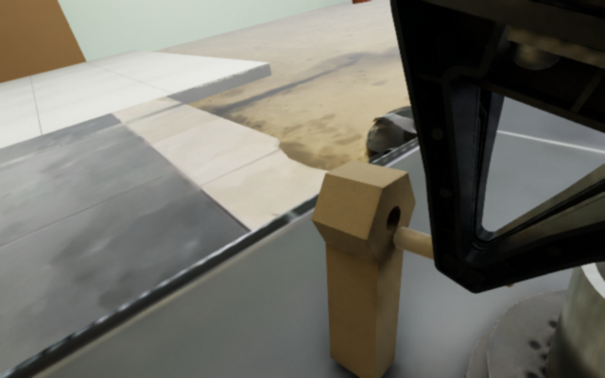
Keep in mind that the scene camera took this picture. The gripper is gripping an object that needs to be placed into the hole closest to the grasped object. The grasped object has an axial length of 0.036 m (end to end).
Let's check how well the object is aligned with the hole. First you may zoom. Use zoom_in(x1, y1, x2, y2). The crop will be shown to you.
zoom_in(360, 190, 460, 290)
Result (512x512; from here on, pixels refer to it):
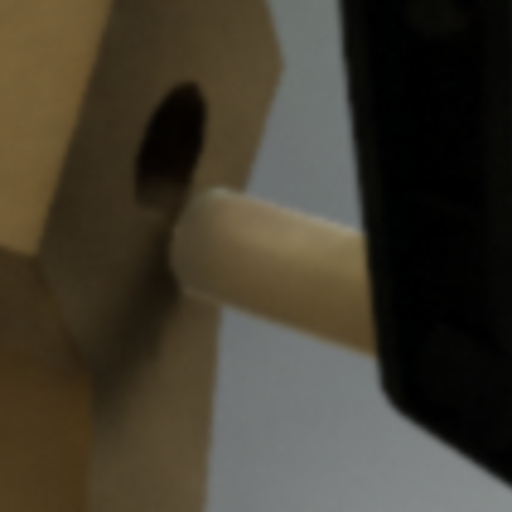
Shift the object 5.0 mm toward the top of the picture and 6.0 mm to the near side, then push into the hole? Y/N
Yes. It's already straight, so go ahead.
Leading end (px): (191, 236)
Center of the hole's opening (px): (171, 150)
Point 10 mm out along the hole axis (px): (318, 196)
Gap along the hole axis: 0.5 mm
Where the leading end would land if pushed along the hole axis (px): (184, 233)
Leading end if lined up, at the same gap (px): (179, 153)
